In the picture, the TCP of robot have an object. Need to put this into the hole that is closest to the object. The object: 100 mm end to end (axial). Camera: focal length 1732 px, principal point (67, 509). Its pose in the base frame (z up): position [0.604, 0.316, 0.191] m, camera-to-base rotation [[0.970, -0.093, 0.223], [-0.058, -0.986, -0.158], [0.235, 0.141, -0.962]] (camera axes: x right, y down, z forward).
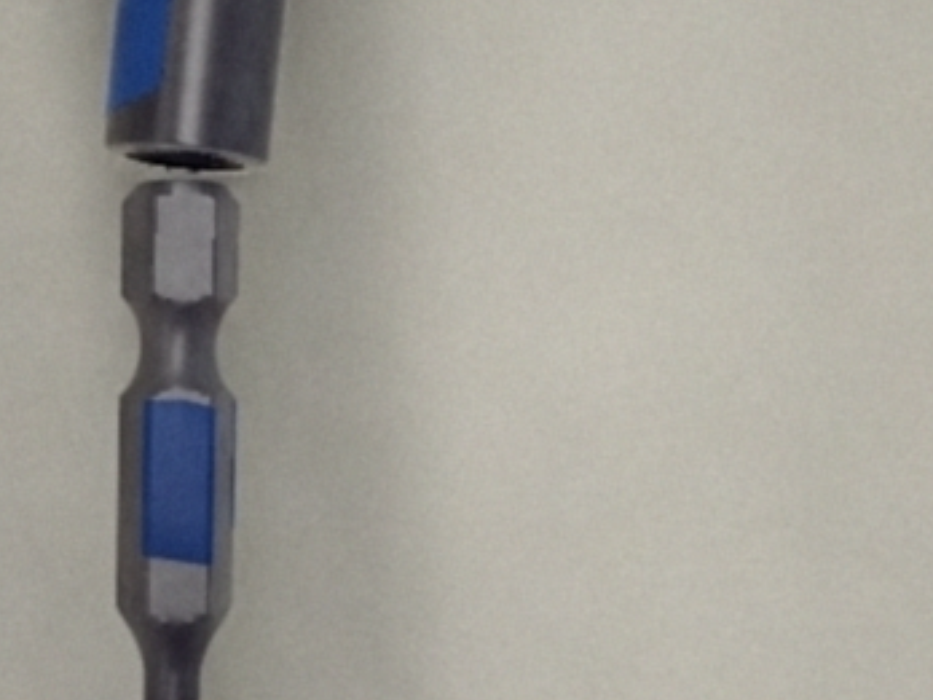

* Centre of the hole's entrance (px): (184, 161)
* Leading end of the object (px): (181, 183)
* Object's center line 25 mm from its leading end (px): (173, 599)
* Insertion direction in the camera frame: [0.11, -0.99, -0.07]
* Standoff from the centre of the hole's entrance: 0.0015 m
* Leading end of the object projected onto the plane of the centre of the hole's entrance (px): (184, 157)
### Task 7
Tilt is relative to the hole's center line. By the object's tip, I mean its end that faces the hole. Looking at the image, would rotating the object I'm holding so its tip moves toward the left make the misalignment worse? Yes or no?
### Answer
Yes
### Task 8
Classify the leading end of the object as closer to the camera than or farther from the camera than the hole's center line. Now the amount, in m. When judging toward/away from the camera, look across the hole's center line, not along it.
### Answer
Closer, 0.0018 m
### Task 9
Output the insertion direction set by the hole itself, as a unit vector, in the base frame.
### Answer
[0.18, 0.98, -0.04]
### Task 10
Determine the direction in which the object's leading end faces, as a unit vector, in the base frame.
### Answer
[0.09, 0.99, -0.07]
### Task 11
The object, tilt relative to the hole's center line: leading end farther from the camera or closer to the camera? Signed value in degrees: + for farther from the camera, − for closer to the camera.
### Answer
0
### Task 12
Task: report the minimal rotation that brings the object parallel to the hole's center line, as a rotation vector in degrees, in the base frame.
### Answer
[1, 0, -5]
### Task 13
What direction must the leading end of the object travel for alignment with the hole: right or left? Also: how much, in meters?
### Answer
Right, 0.0001 m
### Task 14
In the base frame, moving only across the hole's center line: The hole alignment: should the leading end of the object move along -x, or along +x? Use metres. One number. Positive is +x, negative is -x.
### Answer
+0.0006
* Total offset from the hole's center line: 0.0018 m
